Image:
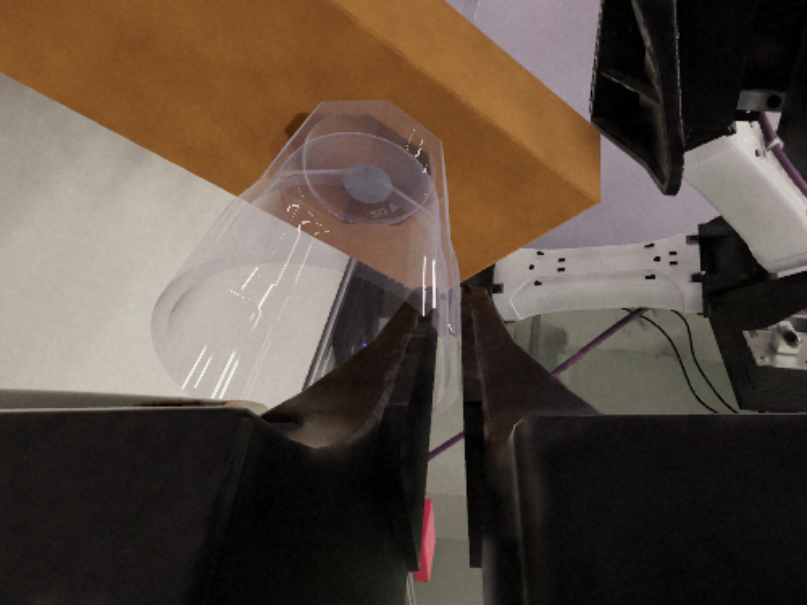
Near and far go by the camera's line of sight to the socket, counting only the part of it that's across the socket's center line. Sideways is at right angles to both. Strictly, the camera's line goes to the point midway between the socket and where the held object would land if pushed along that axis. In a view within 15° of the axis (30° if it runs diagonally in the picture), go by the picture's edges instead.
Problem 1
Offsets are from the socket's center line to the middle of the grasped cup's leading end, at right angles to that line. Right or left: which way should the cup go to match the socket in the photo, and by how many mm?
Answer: Left, 3.9 mm
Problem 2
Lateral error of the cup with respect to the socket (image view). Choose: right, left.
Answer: Right
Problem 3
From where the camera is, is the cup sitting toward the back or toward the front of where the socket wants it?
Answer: front
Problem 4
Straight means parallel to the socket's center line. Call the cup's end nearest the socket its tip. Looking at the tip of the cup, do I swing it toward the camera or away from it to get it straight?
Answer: Toward
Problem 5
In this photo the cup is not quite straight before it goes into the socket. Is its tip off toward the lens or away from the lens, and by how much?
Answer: Away from the lens, 12°
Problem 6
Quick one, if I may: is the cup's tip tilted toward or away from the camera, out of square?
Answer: Away
